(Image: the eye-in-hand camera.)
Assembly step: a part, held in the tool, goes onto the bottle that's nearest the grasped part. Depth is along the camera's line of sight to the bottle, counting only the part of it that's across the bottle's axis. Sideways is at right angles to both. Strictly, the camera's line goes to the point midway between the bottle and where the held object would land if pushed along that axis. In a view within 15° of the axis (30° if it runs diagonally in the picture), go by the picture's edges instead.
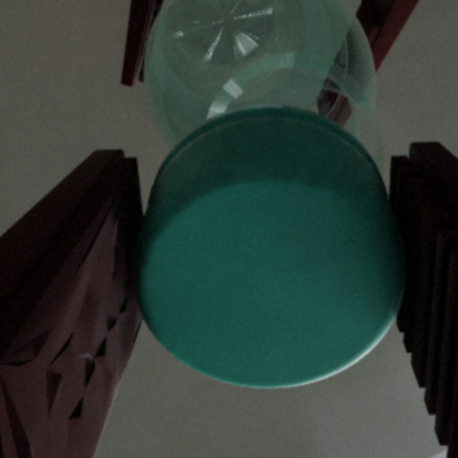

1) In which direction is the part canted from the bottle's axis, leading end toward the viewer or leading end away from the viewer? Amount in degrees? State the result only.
Toward, 2°
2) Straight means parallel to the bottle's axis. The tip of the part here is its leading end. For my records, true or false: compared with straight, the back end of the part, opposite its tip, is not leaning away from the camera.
False
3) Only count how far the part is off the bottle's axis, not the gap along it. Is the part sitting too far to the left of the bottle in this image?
Yes
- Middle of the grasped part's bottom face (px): (268,215)
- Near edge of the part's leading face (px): (222,112)
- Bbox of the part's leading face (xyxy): [150, 104, 386, 308]
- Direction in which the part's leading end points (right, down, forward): [-0.01, -0.43, 0.90]
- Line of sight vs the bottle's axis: 21°
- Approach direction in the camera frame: [-0.13, -0.36, 0.93]
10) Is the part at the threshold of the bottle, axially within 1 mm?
No
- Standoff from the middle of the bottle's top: 32.2 mm
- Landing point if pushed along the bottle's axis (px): (246,142)
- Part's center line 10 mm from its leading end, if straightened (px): (278,250)
